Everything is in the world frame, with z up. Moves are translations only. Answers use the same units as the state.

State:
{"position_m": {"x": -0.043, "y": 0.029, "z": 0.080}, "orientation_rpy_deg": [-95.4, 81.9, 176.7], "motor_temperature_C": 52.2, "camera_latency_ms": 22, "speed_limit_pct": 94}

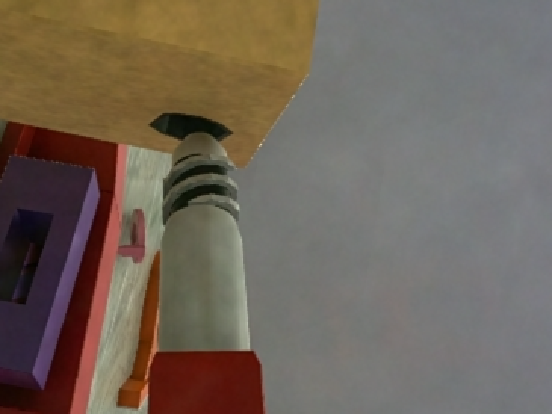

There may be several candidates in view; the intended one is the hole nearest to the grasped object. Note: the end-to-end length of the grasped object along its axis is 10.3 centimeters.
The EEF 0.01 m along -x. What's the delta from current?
{"x": -0.010, "y": 0.000, "z": 0.000}
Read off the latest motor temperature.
52.2 C
